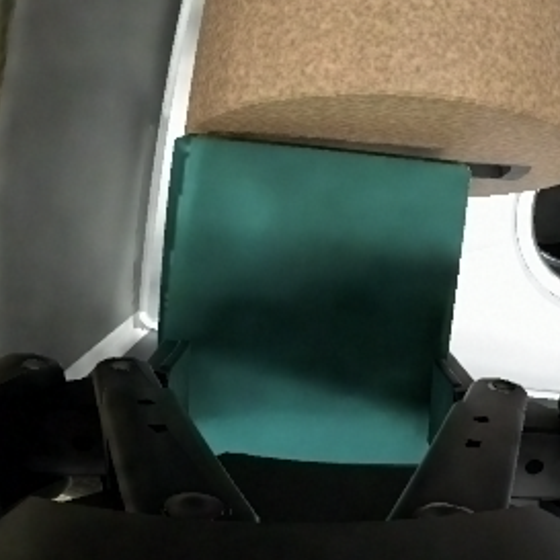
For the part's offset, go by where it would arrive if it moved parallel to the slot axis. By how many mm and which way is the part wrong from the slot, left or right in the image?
18 mm left

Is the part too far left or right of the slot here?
left

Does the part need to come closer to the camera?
No.

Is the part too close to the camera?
Yes.

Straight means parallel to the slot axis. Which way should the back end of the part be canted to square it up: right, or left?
It should be canted right.

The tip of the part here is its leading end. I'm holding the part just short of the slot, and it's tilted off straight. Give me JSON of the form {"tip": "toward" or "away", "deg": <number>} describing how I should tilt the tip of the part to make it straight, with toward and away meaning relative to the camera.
{"tip": "away", "deg": 9}
